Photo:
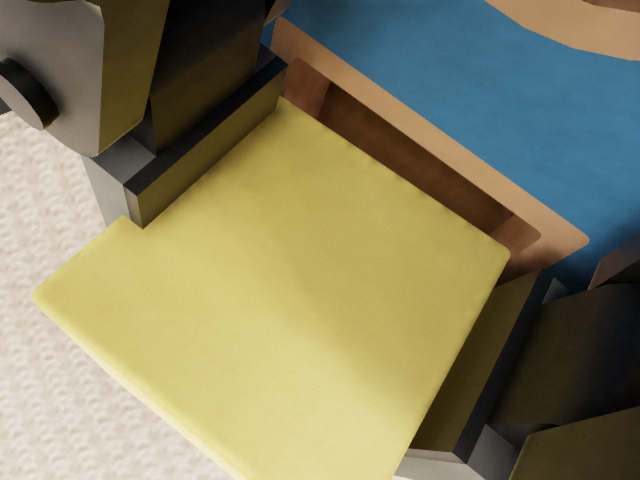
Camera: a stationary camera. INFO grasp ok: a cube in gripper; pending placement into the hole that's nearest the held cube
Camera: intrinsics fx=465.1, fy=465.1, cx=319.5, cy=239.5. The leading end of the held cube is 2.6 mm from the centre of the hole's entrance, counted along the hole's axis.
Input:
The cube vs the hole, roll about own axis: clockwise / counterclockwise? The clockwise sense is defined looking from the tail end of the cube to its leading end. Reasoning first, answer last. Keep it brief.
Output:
Across its leading end, its midline runs from (260, 169) to (449, 302)
Matched to the hole, that would run from (260, 165) to (446, 305)
So it's rolled about 3° counterclockwise
Answer: Counterclockwise

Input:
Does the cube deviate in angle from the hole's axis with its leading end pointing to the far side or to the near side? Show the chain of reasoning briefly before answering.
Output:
If it were straight, the cube would be seen about 57° from end-on
It's seen about 59° from end-on
Its tail end leans 59 - 57 = 2° to the far side, so its leading end points to the near side
Answer: Near side

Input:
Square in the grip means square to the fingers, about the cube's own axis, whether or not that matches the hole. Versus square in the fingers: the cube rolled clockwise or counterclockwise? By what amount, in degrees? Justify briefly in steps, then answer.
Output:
Across its leading end, its midline runs from (260, 169) to (449, 302)
Square in the fingers, that would run from (261, 160) to (442, 307)
So it's rolled about 8° counterclockwise
Answer: 8° counterclockwise

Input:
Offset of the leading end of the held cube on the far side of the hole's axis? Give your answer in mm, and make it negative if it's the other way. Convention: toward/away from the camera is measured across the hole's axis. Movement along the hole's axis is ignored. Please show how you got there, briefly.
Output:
Leading end at (351, 233), hole at (365, 216)
Gap along the axis ≈ 2.6 mm
Pushed straight in, it lands at (360, 222)
Its miss has a component of 7.8 px to the far side
Scale that way ≈ 3.7 px/mm
Offset = 7.8 / 3.7 = 2.1 mm
Answer: +2.1
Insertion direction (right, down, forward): [0.56, -0.66, 0.50]
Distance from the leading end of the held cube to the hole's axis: 2.1 mm
